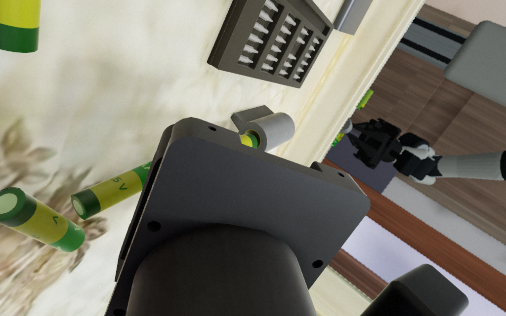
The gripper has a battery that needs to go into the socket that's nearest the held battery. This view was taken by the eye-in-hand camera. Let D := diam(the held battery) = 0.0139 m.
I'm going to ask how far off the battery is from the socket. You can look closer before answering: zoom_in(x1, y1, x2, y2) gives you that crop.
zoom_in(180, 90, 280, 190)
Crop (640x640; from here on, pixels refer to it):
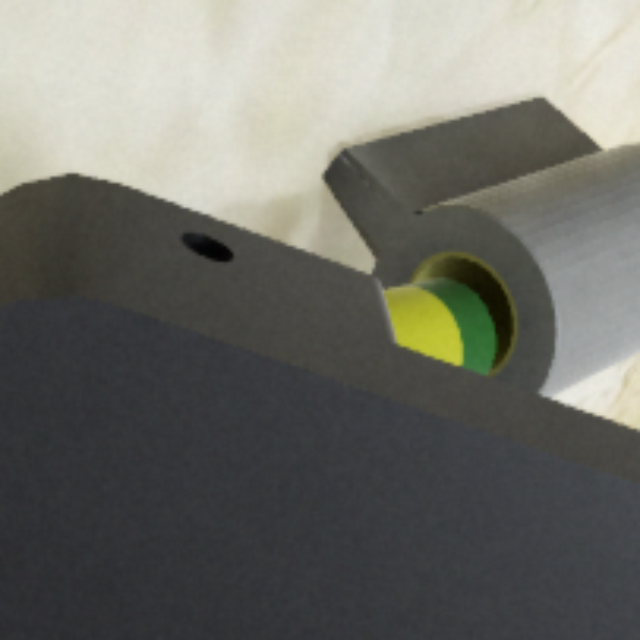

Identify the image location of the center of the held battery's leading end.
[446, 337]

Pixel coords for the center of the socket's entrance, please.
[459, 317]

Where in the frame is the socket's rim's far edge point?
[413, 337]

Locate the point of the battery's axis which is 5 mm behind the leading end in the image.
[422, 343]

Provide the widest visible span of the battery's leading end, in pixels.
120 px

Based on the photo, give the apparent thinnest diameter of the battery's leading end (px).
98 px

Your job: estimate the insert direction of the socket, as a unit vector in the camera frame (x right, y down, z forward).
[0.53, -0.27, 0.80]

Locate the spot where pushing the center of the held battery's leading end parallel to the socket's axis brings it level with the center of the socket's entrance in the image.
[476, 324]

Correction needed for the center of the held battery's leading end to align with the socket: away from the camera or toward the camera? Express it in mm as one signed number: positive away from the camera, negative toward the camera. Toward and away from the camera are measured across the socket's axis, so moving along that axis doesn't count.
1.8

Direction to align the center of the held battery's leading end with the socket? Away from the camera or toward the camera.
Away

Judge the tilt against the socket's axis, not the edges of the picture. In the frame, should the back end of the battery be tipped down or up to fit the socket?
down

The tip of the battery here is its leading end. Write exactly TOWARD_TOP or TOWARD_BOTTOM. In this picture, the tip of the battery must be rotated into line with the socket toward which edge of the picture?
TOWARD_TOP
